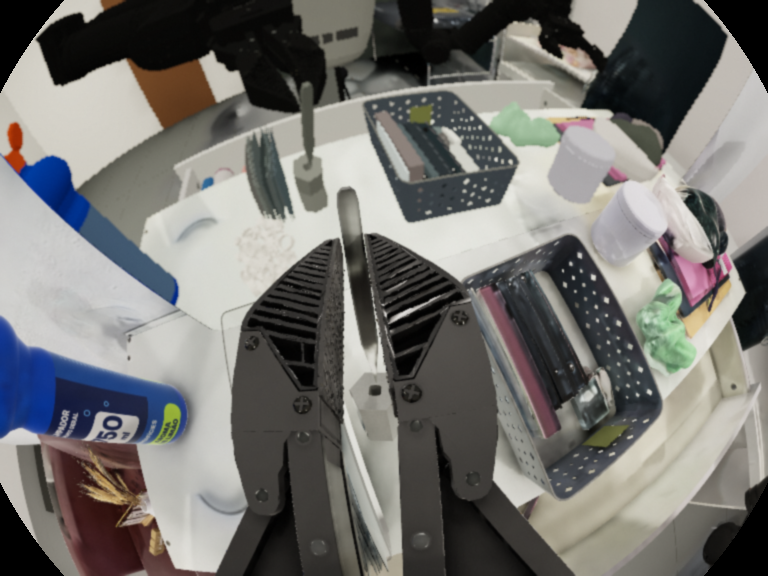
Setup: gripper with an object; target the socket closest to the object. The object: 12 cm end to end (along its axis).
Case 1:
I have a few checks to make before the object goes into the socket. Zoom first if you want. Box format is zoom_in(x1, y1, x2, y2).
zoom_in(340, 320, 440, 420)
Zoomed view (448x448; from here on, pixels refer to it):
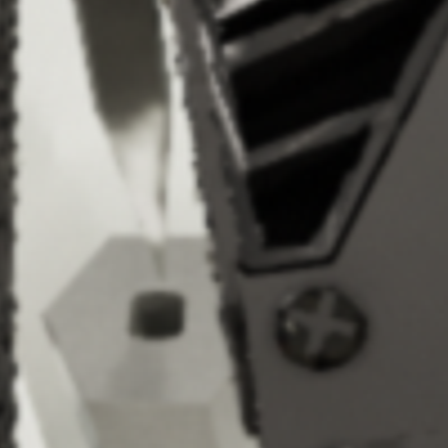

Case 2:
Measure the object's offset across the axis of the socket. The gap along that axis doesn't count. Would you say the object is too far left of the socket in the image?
No

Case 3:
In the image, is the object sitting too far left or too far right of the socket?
Right

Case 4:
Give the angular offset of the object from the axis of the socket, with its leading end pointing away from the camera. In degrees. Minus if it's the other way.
2

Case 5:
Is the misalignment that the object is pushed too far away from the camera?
Yes

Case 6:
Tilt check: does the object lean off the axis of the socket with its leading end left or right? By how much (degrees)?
1° left

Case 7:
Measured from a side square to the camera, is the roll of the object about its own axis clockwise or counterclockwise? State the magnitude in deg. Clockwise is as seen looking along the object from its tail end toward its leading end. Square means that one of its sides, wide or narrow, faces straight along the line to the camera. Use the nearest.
Hard to tell from this view: somewhere between 27° clockwise and 2° counterclockwise. I'd look again from closer, or from another side.
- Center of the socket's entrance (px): (157, 315)
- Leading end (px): (161, 262)
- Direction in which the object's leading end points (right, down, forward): [0.08, 0.79, 0.61]
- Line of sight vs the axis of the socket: 35°
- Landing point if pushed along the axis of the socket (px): (169, 299)
